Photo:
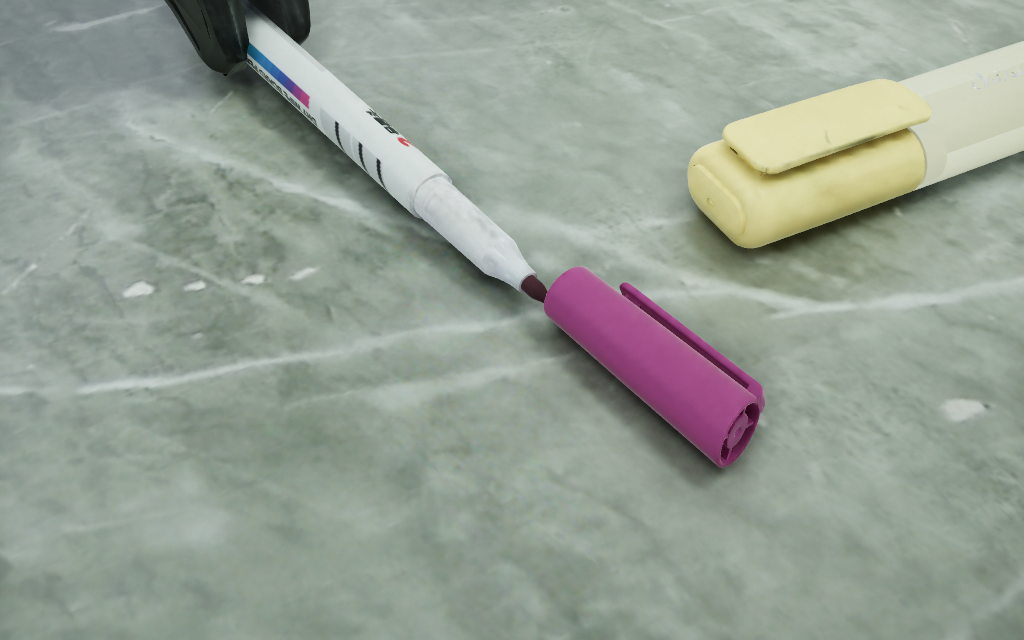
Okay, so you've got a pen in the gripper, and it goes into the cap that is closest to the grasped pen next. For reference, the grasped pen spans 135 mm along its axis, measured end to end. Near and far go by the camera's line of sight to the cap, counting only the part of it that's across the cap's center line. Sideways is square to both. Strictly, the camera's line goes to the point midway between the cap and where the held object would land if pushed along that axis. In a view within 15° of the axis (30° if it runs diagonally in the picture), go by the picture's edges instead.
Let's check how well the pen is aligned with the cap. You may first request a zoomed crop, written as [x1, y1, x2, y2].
[450, 190, 640, 380]
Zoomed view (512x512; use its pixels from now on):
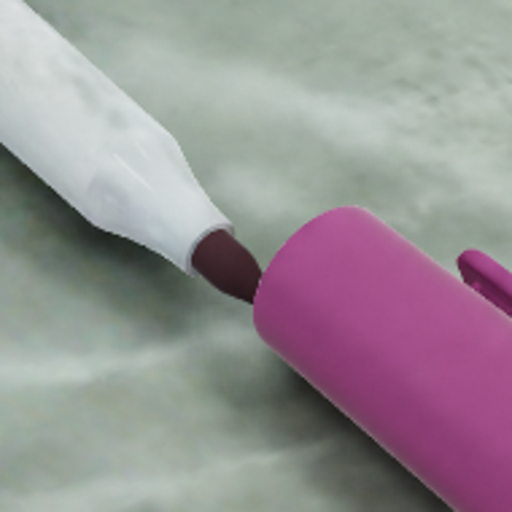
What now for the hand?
Move the pen 3.2 mm up in the image. Then guide it straight in.
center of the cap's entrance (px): (316, 276)
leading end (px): (265, 299)
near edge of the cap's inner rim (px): (285, 249)
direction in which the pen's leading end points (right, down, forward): [0.61, 0.57, -0.54]
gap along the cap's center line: 0.9 mm
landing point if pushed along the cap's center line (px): (274, 306)
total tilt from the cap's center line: 2 degrees
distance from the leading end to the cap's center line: 3.5 mm
